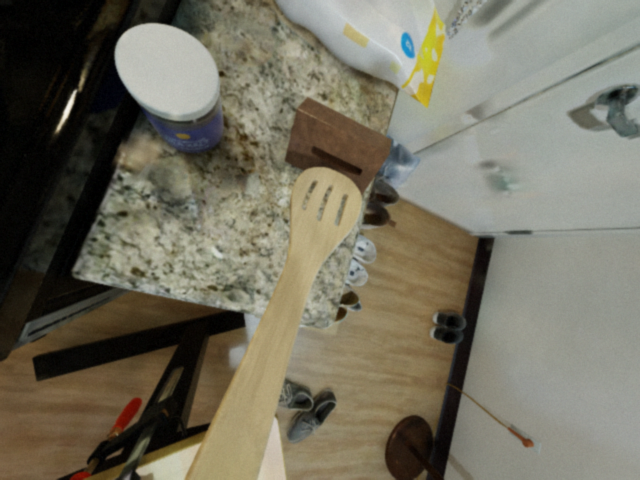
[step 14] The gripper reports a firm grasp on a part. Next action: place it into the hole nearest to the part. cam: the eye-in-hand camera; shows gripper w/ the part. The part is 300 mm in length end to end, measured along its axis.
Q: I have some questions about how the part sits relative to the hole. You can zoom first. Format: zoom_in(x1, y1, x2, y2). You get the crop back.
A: zoom_in(170, 80, 440, 350)
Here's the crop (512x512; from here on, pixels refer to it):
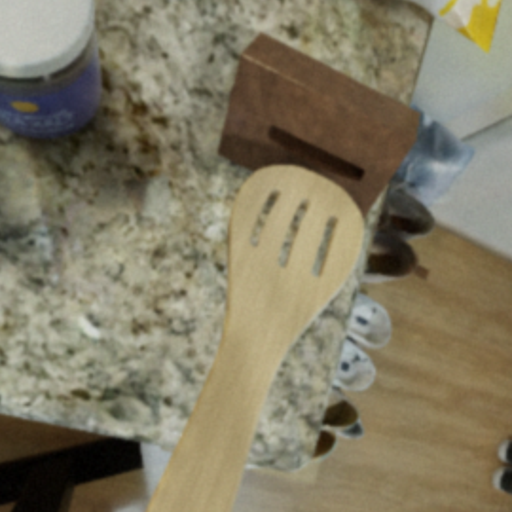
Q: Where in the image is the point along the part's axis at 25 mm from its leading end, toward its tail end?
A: [307, 205]
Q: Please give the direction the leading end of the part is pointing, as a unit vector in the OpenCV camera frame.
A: [0.24, -0.69, 0.68]
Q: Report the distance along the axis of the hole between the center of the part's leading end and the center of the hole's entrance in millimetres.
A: 23 mm
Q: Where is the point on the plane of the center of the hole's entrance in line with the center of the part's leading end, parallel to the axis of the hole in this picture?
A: [326, 155]
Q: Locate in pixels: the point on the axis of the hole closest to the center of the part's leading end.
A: [305, 179]
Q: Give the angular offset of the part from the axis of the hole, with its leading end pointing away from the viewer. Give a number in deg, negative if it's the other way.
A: +4
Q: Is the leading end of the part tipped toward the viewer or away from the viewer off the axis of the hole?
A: away
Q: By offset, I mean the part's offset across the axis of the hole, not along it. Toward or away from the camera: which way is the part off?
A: Toward the camera
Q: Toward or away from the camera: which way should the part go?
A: Away from the camera
